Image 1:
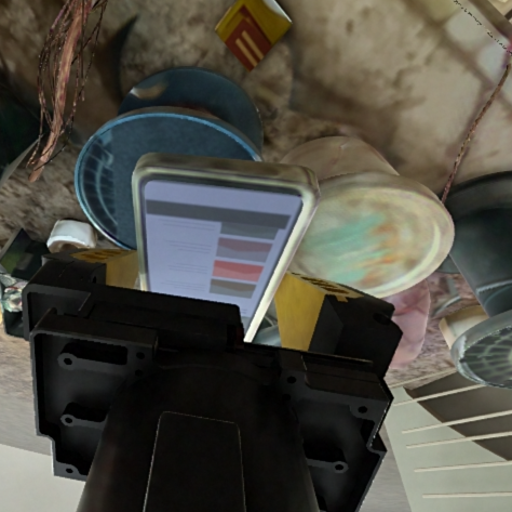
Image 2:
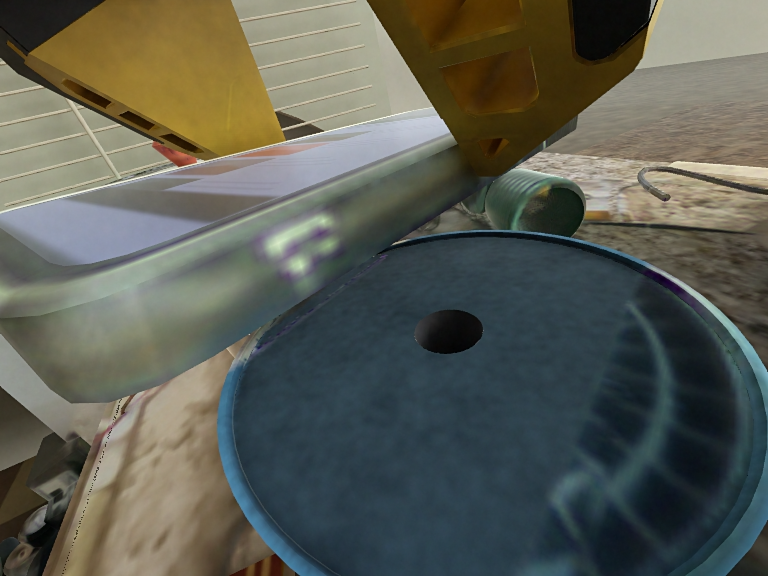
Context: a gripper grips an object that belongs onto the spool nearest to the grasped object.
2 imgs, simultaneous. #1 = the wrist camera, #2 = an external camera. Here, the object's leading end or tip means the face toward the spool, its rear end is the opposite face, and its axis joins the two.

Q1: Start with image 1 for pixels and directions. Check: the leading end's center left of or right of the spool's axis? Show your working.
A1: Leading end at (206,268), spool at (171,201)
Gap along the axis ≈ 40.4 mm
Pushed straight on, it lands at (210,221)
Its miss has a component of 41.6 px right
Scale that way ≈ 1.44 px/mm
Offset = 41.6 / 1.44 = 28.9 mm
=> right
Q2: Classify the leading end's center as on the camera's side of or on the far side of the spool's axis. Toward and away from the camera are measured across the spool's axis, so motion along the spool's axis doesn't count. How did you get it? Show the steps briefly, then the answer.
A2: Image 1: leading end at (206,268), spool at (171,201)
Image 2: leading end at (375,177), spool at (446,328)
Let g be the gap along the axis, d the offset away from image 1's camera, and s the offset to the right in image 1
s ≈ 28.8 mm
In image 1 it looks 35.3 mm out along the axis: 0.68 g + 0.73 d - 0.07 s = 35.3
In image 2 it looks -15.5 mm across the axis (right is positive): 0.58 d - 0.81 s = -15.5
Solving: g = 40.4 mm, d = 13.5 mm
=> far side
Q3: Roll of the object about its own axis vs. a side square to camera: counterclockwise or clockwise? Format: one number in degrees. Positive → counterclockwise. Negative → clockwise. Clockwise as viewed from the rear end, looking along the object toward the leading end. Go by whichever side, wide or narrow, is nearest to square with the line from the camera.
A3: -2
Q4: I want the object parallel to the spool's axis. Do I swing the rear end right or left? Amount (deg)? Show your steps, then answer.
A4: Leading end at (206,268)
10 mm back along its center line: (205,282)
If it were straight, that would be at (205,281)
The difference has a component of 0.2 px left
At about 1.69 px/mm, that's 0.2 / 1.69 = 0.1 mm
Its rear end leans asin(0.1 / 10) = 1° that way, so its leading end points right
=> right, 1°
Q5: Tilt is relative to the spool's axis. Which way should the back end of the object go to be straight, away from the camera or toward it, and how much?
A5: Toward the camera, 4 degrees.
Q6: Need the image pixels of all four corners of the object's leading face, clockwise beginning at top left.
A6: (129,146), (323,168), (247,332), (148,317)
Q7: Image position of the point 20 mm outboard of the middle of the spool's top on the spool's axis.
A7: (166,222)
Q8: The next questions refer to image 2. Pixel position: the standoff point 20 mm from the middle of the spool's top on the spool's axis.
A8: (438,270)
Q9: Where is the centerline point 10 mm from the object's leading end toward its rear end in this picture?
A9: (370,142)
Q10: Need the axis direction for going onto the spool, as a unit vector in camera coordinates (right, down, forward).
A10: [0.20, 0.83, 0.52]
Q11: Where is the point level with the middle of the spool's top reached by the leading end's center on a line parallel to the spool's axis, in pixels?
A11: (398,285)
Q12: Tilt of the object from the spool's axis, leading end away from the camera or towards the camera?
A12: towards
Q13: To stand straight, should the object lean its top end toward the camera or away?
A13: toward
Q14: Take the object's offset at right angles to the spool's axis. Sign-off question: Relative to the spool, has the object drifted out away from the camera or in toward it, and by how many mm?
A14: Out away from the camera, 29.0 mm
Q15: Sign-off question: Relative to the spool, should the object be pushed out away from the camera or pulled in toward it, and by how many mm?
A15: In toward the camera, 29.0 mm
